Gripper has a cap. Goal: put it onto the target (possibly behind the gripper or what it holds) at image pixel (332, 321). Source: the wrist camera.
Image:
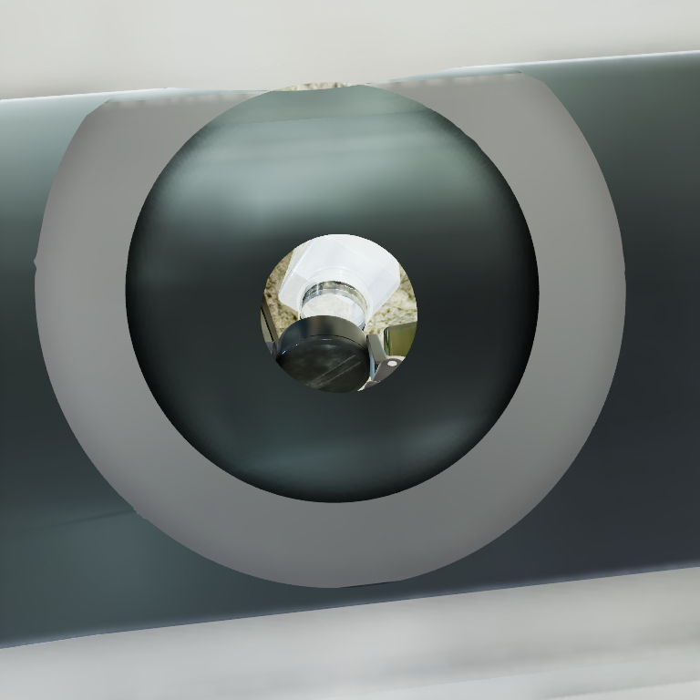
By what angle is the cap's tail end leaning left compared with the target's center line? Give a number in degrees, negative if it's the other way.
-8
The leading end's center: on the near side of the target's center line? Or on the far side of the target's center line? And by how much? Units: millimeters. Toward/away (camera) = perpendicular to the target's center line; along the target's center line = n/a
near side, 6.5 mm
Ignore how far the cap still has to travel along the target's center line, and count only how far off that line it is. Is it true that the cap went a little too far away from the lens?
No
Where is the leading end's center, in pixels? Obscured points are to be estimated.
(323, 349)
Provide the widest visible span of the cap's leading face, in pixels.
91 px
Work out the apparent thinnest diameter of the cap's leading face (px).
63 px
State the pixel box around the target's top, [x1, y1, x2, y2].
[297, 292, 368, 346]
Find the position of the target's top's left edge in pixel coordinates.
(297, 315)
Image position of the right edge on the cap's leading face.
(367, 351)
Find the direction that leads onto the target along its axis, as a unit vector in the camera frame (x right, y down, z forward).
[0.06, -0.71, 0.71]
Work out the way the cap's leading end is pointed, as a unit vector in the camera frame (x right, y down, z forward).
[-0.08, -0.72, 0.69]
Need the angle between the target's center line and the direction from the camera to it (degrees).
40°
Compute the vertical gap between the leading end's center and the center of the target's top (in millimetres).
34.6 mm
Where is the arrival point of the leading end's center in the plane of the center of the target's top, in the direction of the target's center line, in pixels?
(329, 313)
